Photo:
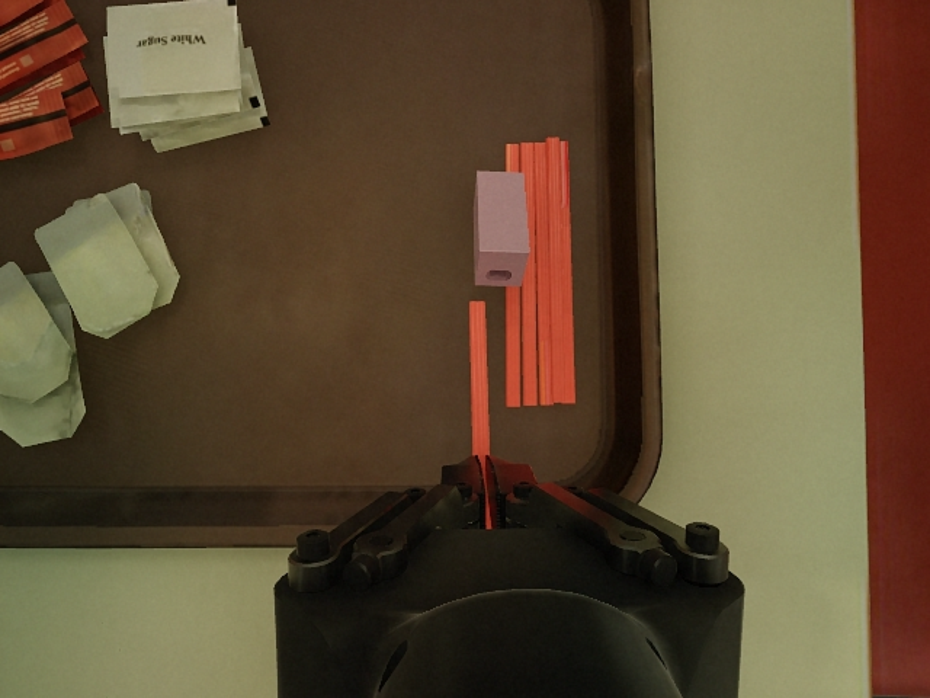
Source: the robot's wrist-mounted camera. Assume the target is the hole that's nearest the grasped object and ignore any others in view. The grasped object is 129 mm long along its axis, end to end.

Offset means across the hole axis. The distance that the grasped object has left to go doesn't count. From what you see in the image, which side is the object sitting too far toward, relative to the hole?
The left

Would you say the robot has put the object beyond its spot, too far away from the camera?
Yes

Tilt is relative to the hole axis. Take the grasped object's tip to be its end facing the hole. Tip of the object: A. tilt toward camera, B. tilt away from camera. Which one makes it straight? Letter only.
B

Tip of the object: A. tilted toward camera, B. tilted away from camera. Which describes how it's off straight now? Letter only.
A

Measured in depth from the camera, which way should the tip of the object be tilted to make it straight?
Away from the camera
